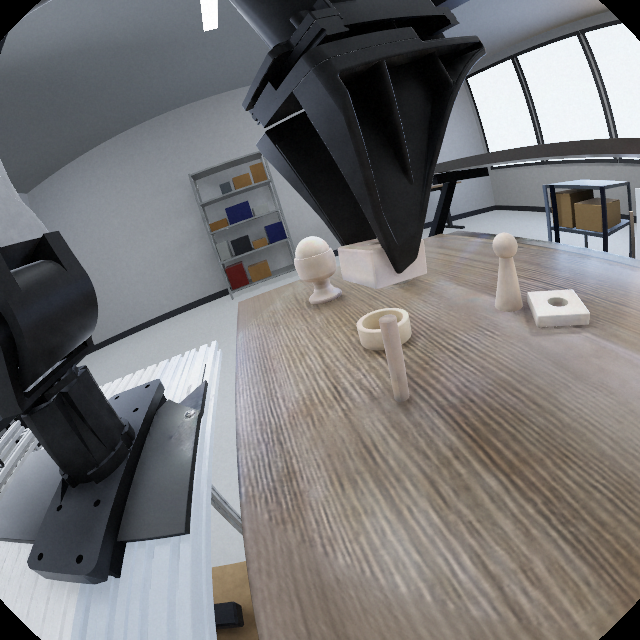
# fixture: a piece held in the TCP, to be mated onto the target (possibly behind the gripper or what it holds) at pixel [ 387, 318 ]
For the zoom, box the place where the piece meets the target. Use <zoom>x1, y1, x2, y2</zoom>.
<zoom>320, 210, 440, 330</zoom>
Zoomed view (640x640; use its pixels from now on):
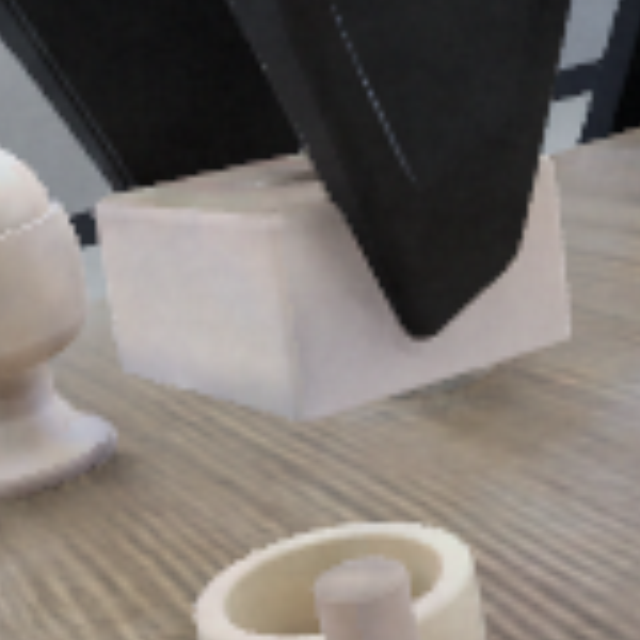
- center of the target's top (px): [359, 576]
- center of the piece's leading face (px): [338, 354]
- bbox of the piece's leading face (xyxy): [111, 301, 579, 424]
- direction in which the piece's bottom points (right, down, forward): [0.18, 0.92, 0.35]
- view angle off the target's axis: 66°

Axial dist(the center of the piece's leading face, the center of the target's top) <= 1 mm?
no
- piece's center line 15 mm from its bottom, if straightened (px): [298, 186]
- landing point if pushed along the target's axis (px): [384, 567]

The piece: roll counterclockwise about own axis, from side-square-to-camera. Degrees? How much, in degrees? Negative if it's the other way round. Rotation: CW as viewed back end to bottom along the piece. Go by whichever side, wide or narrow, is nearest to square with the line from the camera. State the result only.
35

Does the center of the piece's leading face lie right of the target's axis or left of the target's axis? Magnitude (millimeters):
right, 2.4 mm

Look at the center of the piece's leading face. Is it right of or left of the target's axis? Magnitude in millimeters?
right, 2.4 mm

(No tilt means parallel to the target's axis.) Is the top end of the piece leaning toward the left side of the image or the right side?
Right side
